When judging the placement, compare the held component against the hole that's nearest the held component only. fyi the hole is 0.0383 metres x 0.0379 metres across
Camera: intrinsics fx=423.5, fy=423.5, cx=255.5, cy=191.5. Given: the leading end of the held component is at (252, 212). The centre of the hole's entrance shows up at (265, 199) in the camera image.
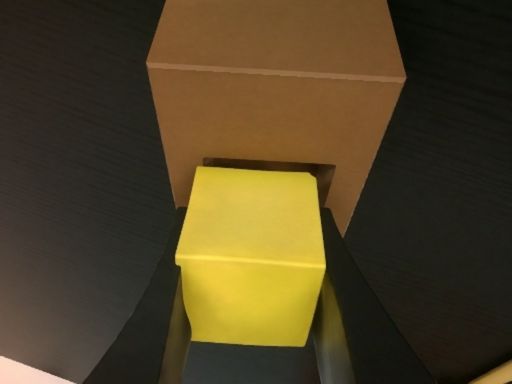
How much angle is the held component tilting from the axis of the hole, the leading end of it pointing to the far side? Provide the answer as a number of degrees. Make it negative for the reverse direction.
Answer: 15
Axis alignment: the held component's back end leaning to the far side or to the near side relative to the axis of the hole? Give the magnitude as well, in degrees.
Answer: near side, 15°
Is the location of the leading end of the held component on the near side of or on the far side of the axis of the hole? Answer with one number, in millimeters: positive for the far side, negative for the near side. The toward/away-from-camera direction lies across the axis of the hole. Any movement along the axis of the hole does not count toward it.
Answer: 0.4
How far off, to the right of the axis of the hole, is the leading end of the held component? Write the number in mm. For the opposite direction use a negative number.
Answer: -3.7
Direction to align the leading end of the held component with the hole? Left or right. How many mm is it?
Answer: right, 3.7 mm
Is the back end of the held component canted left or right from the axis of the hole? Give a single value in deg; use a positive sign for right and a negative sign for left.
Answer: 1
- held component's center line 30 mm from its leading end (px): (250, 290)
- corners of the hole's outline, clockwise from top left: (201, 156), (336, 164), (316, 234), (208, 227)
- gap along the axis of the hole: 5.0 mm
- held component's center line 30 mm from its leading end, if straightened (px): (247, 305)
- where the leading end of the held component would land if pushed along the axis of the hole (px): (253, 199)
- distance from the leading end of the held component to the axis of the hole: 3.7 mm
